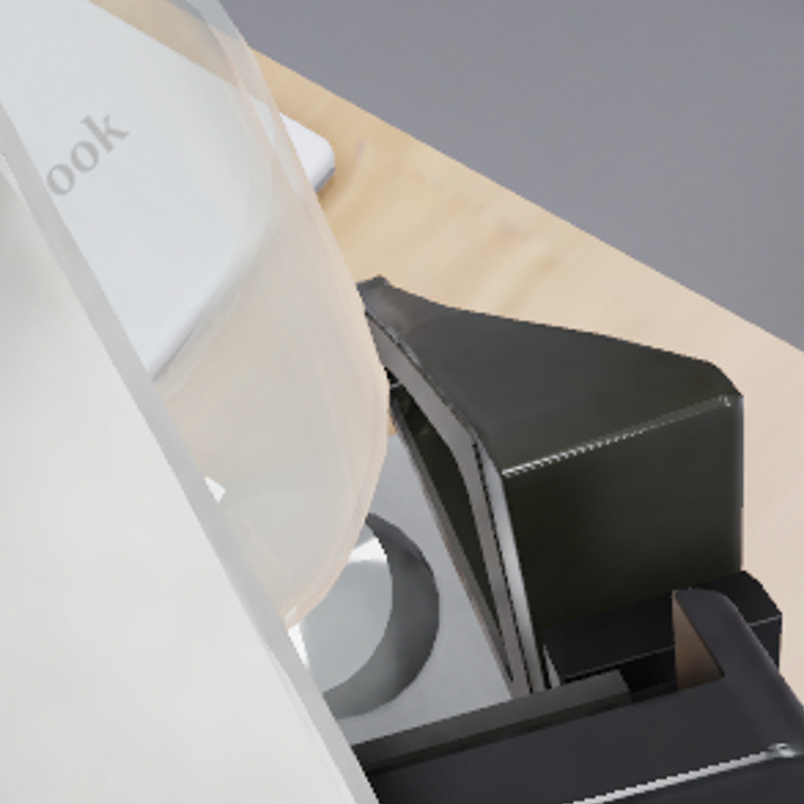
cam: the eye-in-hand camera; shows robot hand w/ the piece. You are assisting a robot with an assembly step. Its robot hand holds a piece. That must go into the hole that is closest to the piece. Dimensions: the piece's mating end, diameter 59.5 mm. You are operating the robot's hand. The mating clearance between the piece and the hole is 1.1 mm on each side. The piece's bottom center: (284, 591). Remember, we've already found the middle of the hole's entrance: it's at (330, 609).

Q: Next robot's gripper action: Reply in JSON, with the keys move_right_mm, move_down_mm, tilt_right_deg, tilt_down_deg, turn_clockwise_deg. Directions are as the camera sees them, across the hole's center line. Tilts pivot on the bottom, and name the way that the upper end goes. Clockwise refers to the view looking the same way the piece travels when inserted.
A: {"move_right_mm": 10.4, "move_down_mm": 3.3, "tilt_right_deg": -5, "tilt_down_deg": -3, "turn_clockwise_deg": 0}
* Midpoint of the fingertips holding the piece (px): (138, 400)
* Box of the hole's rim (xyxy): [227, 507, 439, 719]
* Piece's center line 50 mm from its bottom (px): (250, 552)
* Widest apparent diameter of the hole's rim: 215 px
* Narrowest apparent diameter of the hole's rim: 209 px
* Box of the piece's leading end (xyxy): [182, 490, 391, 699]
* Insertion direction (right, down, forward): [0.32, 0.34, 0.89]
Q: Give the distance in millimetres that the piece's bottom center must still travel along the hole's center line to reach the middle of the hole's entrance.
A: Can't tell exactly from this far: roughly 0 to 18 mm. A closer look would help.
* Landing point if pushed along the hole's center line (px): (295, 601)
